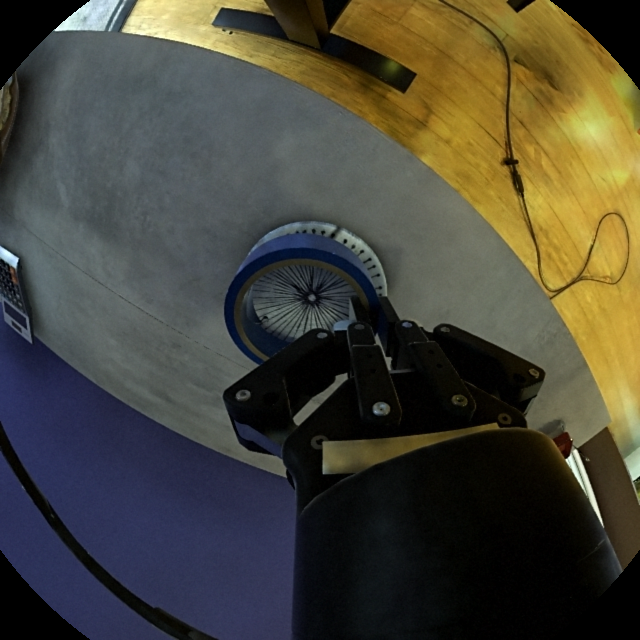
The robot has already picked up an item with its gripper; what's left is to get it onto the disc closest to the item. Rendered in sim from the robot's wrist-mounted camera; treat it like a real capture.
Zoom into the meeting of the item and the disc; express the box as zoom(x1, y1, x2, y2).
zoom(150, 120, 480, 450)
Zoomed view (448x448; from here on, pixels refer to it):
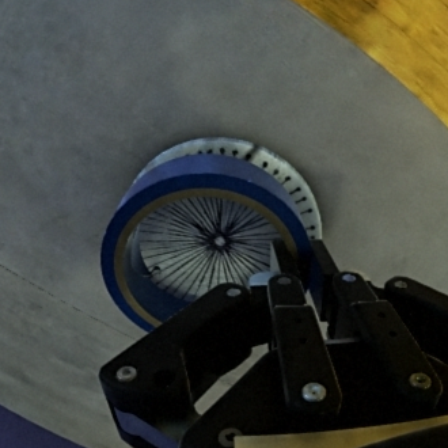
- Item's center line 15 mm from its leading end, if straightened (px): (203, 263)
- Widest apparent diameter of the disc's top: 202 px
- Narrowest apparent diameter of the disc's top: 174 px
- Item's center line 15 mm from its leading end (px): (206, 263)
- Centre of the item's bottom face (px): (207, 246)

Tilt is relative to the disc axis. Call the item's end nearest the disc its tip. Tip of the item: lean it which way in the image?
Right

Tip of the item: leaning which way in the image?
Left
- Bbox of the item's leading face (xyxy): [113, 153, 303, 317]
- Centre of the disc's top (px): (218, 240)
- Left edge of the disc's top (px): (120, 217)
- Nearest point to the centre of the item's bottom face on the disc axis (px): (217, 247)
